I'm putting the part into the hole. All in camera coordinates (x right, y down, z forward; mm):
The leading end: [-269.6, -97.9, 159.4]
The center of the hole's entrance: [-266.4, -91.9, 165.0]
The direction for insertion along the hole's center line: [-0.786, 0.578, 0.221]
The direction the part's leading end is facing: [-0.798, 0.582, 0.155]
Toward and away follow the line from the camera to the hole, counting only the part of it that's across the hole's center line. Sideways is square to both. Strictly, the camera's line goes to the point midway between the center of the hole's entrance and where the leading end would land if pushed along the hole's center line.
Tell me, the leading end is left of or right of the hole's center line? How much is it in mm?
left, 8 mm
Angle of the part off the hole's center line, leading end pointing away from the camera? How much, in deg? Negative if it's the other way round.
-1.6
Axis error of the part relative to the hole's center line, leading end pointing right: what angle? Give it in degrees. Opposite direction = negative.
-3.5
